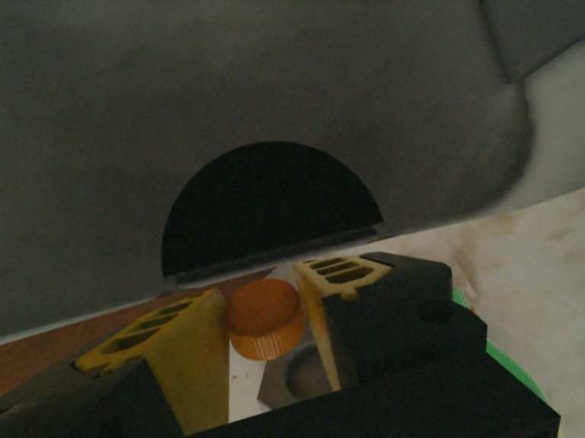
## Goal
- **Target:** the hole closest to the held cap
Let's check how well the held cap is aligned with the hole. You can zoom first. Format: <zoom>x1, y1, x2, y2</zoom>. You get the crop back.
<zoom>180, 218, 400, 438</zoom>
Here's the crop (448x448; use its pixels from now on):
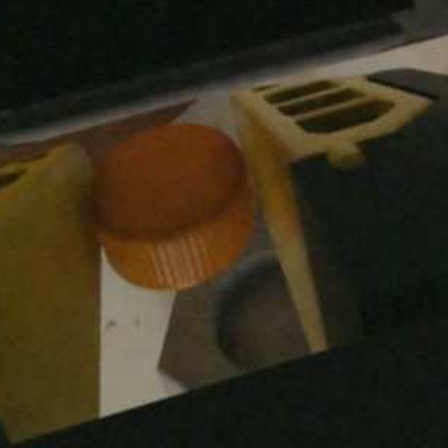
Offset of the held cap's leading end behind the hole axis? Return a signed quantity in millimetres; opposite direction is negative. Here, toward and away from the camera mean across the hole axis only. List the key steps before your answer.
Leading end at [180, 220], hole at [278, 305]
Gap along the axis ≈ 33.4 mm
Pushed straight in, it lands at [215, 331]
Its miss has a component of 3.9 px toward the viewer
Scale that way ≈ 4.12 px/mm
Offset = 3.9 / 4.12 = 0.9 mm
Final answer: -0.9
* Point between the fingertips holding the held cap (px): [165, 149]
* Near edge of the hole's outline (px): [302, 373]
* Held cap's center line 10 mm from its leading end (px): [168, 183]
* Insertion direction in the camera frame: [0.19, 0.89, 0.41]
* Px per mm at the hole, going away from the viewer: 4.1
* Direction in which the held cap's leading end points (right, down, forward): [0.18, 0.87, 0.46]
